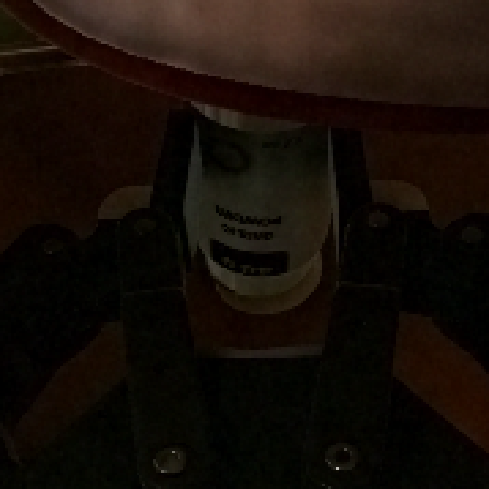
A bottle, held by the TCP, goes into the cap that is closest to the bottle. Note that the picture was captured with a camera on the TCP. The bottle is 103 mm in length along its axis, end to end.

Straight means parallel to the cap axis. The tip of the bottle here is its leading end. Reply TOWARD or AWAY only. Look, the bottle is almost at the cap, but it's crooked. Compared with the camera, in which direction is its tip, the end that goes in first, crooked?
AWAY

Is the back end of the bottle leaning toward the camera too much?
Yes

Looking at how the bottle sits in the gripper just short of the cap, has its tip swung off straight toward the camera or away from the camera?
Its tip has swung 11° away from the camera.

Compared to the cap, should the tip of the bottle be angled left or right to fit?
Right.

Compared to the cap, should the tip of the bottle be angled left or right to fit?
Right.

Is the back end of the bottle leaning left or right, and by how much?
Right, 8°

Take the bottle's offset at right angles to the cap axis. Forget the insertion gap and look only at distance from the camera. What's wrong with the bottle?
Too close to the camera.

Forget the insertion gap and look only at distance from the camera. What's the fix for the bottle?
Move it away from the camera.

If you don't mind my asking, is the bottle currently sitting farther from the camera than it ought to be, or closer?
closer
